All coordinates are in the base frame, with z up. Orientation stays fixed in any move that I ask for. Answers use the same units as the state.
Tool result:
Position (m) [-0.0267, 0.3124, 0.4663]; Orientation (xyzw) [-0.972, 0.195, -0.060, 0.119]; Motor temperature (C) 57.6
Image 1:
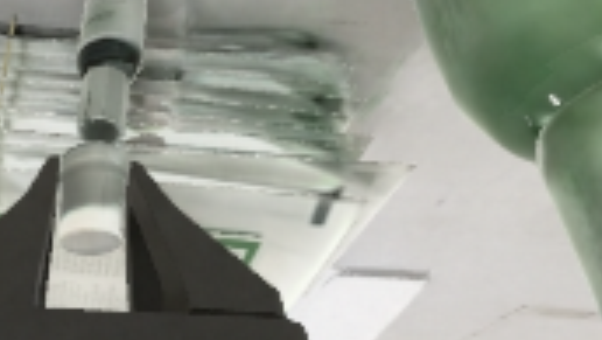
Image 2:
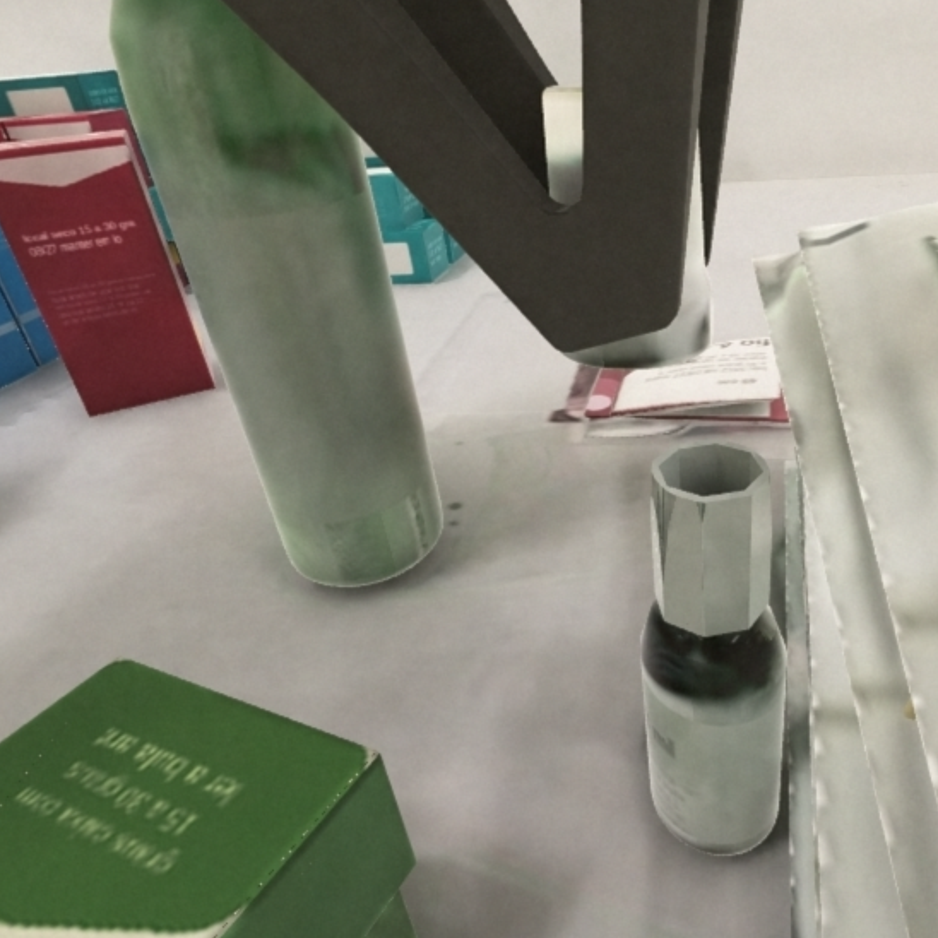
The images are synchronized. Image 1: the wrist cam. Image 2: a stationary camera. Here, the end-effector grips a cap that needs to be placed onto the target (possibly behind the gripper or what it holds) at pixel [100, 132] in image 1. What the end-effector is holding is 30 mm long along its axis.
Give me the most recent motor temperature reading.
57.6 C
